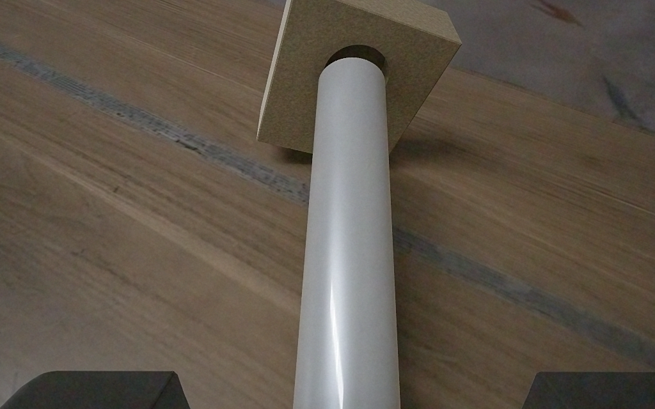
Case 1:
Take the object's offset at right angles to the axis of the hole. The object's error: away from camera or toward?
Toward the camera.
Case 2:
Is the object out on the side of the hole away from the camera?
No
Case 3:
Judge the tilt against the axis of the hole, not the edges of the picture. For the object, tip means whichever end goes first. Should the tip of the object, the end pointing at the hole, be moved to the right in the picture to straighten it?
No
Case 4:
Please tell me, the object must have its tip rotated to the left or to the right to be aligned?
To the left.
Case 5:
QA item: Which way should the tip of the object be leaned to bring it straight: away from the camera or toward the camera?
The tip should be leaned 8° away from the camera.
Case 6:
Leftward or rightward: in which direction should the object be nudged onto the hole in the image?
Rightward
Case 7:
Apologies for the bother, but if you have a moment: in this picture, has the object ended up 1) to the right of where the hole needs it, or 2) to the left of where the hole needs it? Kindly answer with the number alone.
2
